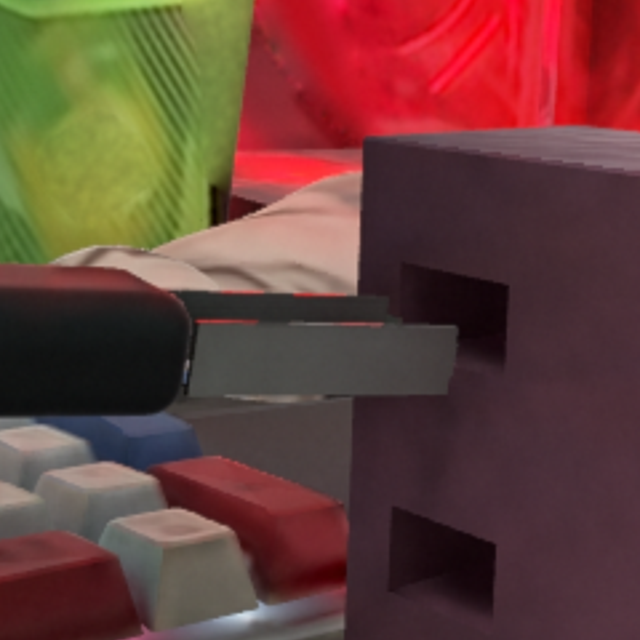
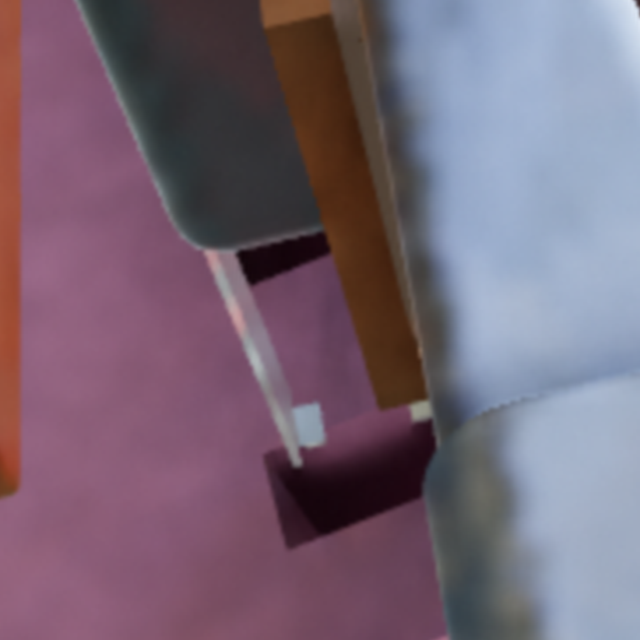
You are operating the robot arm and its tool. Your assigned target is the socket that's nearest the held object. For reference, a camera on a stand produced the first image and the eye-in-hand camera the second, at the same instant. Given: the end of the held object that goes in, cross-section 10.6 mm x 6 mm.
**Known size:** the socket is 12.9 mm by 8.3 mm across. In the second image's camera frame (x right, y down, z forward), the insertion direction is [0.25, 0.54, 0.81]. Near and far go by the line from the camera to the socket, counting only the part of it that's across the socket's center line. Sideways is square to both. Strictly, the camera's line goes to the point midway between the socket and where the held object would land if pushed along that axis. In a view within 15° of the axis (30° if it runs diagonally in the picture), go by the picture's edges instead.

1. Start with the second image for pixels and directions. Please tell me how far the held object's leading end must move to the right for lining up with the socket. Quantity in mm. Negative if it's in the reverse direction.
-2.1
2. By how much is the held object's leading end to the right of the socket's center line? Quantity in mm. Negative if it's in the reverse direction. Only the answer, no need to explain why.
2.1
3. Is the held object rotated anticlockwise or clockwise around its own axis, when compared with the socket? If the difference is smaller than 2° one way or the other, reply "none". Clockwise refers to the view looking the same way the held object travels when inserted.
Clockwise
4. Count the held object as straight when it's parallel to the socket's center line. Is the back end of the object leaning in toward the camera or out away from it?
toward
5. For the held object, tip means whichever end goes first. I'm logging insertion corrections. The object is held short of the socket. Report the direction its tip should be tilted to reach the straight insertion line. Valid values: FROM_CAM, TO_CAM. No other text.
TO_CAM
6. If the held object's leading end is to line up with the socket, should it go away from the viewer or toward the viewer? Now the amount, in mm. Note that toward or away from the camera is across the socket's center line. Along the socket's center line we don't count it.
Toward, 1.9 mm
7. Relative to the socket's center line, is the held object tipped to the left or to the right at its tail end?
Right
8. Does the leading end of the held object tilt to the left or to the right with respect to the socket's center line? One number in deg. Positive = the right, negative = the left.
-6.4
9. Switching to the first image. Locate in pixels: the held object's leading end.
(419, 344)
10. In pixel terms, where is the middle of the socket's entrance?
(451, 319)
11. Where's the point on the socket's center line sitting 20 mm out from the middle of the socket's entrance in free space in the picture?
(281, 345)
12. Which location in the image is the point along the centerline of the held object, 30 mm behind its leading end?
(122, 339)
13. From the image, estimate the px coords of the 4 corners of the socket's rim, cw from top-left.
(401, 261), (509, 284), (504, 379), (397, 351)
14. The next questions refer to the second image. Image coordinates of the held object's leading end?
(366, 414)
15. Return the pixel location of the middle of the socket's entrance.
(362, 466)
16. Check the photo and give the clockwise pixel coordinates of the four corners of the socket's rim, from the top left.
(262, 454), (436, 384), (466, 479), (287, 551)
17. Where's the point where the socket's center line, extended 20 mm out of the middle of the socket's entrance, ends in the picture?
(254, 299)
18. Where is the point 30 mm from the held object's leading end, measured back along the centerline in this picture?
(275, 153)
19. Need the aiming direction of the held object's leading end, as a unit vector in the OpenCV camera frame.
[0.09, 0.50, 0.86]
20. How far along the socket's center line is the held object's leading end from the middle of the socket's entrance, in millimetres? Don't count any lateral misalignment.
2.2 mm
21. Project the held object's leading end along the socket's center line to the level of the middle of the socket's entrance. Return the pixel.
(376, 431)
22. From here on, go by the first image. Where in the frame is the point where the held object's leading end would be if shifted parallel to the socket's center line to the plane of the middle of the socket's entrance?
(437, 341)
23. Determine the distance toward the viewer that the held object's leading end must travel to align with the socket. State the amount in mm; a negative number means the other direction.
2.2
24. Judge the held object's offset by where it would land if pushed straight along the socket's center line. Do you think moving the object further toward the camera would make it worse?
No
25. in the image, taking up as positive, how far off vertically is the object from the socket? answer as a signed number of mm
-1.7 mm
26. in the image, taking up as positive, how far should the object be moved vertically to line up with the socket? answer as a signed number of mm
+1.7 mm
